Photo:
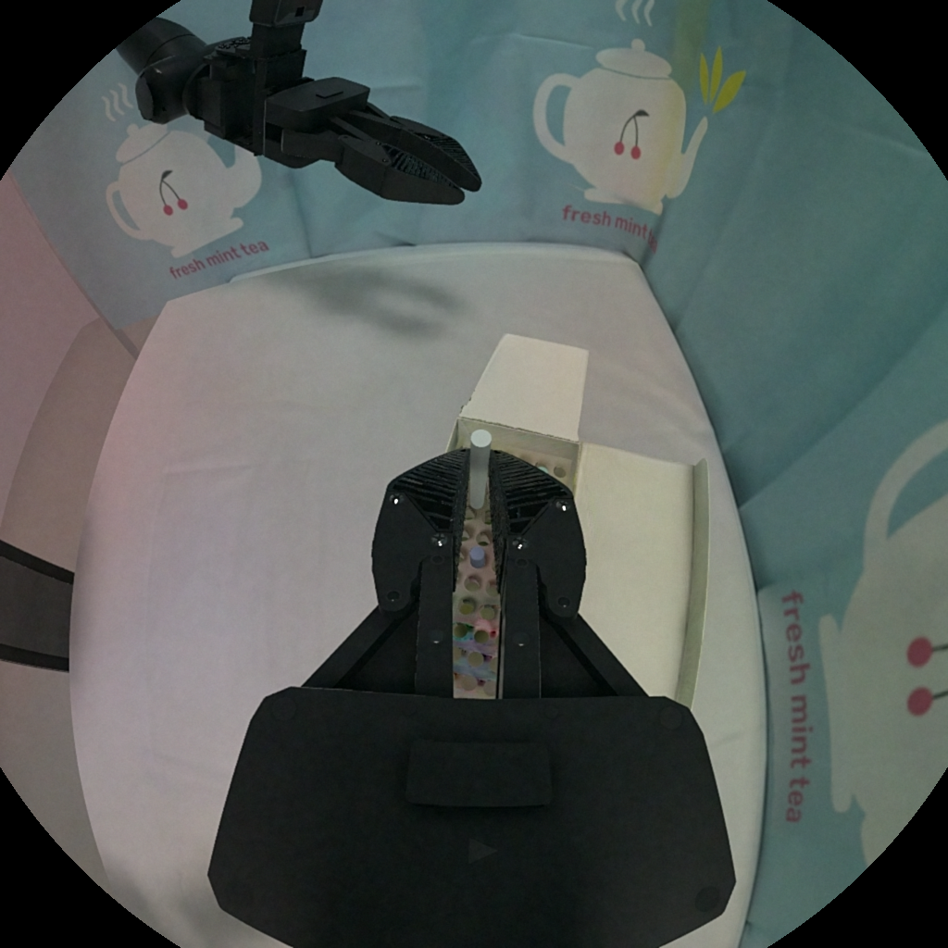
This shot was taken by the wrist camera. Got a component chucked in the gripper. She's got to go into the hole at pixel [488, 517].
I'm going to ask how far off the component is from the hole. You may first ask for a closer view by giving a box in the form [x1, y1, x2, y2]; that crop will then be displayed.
[440, 460, 540, 560]
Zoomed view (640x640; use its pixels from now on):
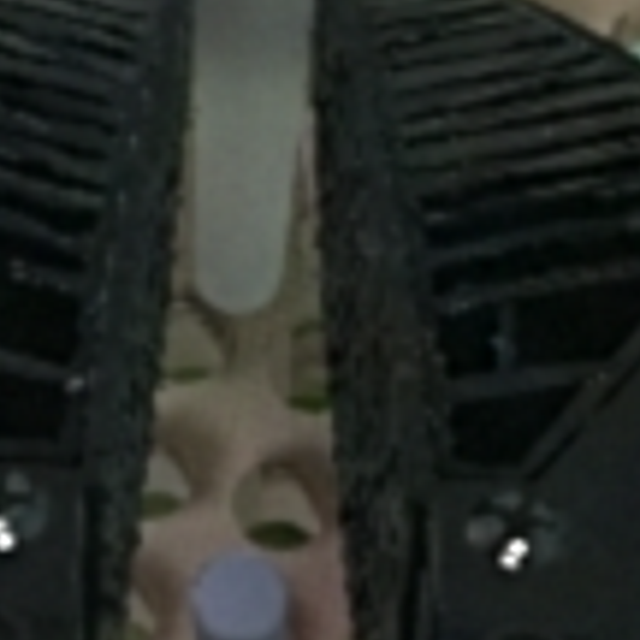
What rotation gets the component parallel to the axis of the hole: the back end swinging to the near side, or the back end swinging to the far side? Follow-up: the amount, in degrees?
0°
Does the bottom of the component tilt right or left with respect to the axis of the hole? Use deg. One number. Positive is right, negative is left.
-2
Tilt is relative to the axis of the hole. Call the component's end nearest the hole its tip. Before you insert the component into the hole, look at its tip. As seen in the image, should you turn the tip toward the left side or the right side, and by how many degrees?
The right side, 2 degrees
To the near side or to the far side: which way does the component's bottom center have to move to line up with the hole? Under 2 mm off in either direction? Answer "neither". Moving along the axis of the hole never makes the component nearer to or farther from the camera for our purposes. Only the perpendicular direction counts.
Near side
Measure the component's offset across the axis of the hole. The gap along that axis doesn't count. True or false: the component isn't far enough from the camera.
False
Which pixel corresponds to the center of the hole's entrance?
[313, 368]
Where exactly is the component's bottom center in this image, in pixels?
[237, 274]
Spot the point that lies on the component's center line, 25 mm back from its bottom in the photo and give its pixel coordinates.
[245, 157]
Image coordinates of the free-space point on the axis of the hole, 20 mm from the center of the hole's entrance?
[318, 289]
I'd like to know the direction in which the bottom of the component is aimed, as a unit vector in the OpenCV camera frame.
[-0.02, 0.45, 0.89]
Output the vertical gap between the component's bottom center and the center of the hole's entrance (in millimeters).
8.8 mm
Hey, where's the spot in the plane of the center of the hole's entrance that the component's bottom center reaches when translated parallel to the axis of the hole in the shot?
[237, 309]
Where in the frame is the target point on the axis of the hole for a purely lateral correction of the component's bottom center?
[315, 335]
